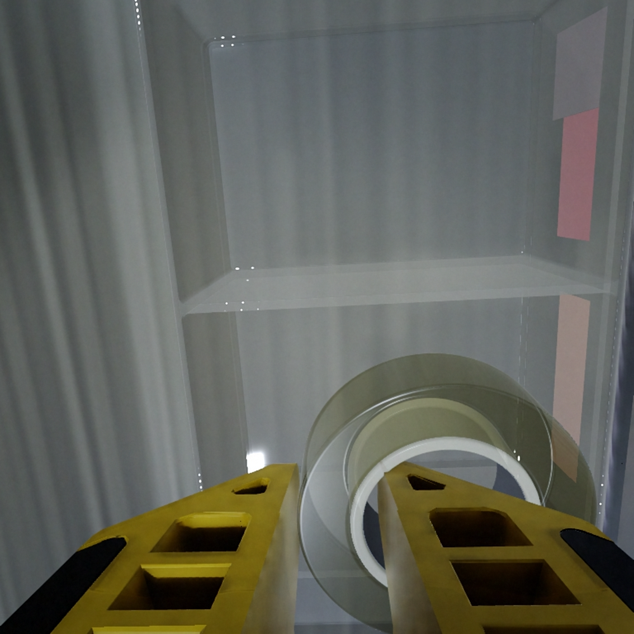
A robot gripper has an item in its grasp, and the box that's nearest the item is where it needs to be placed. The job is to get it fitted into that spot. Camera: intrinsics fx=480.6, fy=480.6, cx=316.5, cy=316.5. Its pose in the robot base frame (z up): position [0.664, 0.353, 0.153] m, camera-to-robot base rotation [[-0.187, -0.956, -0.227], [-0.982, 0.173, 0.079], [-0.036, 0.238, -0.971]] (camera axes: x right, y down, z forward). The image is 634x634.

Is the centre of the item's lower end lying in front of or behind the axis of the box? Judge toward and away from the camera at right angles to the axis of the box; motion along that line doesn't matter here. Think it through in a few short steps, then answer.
Leading end at (426, 470), box at (397, 445)
Gap along the axis ≈ 8.1 mm
Pushed straight in, it lands at (420, 451)
Its miss has a component of 10.9 px away from the viewer
Scale that way ≈ 3.93 px/mm
Offset = 10.9 / 3.93 = 2.8 mm
=> Behind
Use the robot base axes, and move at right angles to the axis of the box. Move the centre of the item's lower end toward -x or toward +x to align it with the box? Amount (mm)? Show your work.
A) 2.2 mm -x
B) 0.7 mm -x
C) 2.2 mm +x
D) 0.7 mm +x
Move to the right ≈ -4.6 mm, along [0.12, -0.99, 0.00]
Move away from the viewer ≈ -2.8 mm, along [-0.99, -0.12, 0.00]
x: -4.6 × 0.12 + -2.8 × -0.99 = 2.2 mm
=> C
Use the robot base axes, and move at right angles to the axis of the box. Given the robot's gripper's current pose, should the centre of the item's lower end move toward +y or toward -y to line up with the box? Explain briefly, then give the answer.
Move to the right ≈ -4.6 mm, along [0.12, -0.99, 0.00]
Move away from the viewer ≈ -2.8 mm, along [-0.99, -0.12, 0.00]
y: -4.6 × -0.99 + -2.8 × -0.12 = 4.9 mm
=> +y
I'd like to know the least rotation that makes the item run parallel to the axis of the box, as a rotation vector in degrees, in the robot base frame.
[0, 1, 0]
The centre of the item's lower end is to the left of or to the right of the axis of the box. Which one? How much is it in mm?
Right, 4.6 mm
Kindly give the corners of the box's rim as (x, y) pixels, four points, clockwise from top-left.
(179, 313), (619, 291), (594, 565), (213, 574)
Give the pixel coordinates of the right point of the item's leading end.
(552, 438)
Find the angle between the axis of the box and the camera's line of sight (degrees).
30°
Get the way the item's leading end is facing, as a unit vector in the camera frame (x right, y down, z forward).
[0.03, -0.25, 0.97]
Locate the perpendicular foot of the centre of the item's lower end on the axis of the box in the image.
(402, 464)
